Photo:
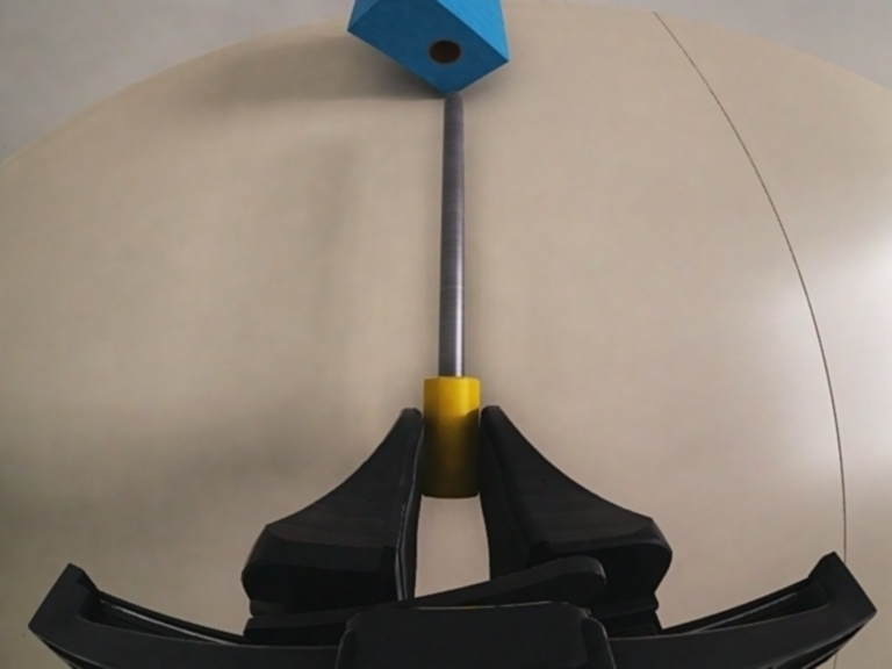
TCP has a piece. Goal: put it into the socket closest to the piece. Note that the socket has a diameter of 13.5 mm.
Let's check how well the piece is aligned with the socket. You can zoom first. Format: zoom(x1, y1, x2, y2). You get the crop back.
zoom(380, 10, 540, 170)
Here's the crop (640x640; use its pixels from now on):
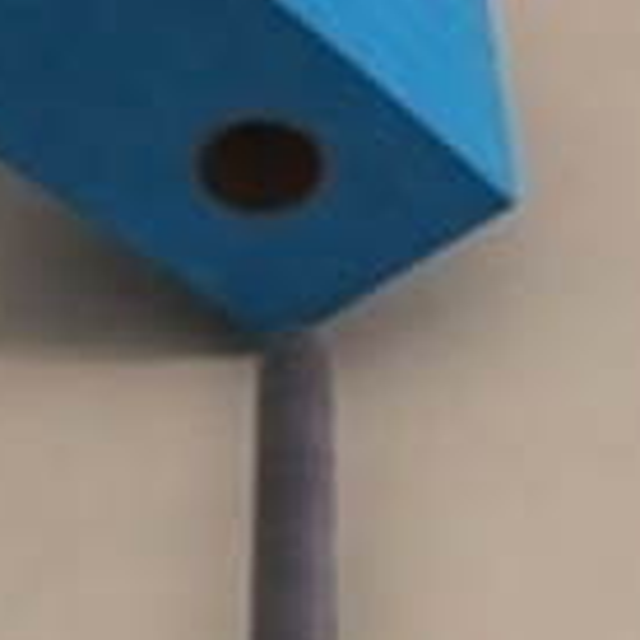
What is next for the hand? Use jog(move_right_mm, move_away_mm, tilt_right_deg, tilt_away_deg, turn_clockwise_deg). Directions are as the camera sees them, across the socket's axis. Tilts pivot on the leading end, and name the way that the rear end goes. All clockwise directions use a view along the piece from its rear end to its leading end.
jog(-3.7, -1.7, 1, 1, 0)
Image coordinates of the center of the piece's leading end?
(296, 339)
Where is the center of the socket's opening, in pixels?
(260, 167)
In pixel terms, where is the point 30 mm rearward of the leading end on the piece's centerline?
(294, 559)
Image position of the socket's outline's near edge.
(259, 121)
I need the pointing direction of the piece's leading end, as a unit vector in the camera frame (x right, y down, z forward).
[0.01, -0.97, 0.23]
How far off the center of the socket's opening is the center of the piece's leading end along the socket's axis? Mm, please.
27 mm
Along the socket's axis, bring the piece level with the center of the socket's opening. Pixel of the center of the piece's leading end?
(293, 178)
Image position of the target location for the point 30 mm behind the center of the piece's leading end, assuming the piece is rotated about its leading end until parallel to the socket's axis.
(298, 561)
